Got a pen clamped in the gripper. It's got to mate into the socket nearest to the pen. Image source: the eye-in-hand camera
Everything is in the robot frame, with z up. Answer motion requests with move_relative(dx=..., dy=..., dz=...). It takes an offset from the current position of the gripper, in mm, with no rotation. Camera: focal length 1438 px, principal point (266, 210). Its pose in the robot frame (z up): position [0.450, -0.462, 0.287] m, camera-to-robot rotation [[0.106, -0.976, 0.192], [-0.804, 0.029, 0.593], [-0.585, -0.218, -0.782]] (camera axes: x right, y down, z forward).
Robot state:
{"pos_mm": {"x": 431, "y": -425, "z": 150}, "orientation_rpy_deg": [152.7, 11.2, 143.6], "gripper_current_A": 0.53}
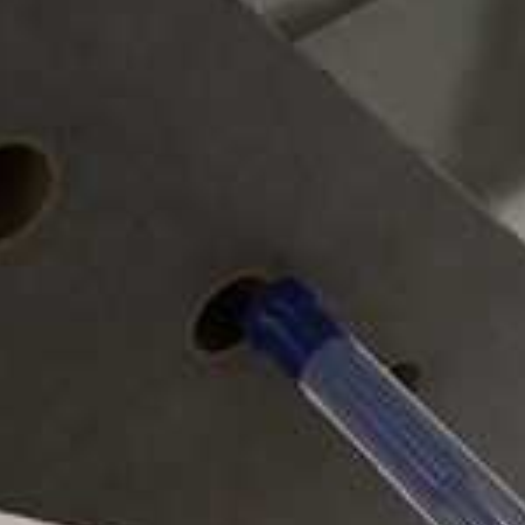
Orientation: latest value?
[152.7, 11.2, 143.6]

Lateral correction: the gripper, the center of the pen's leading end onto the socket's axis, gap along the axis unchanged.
move_relative(dx=-2, dy=1, dz=4)
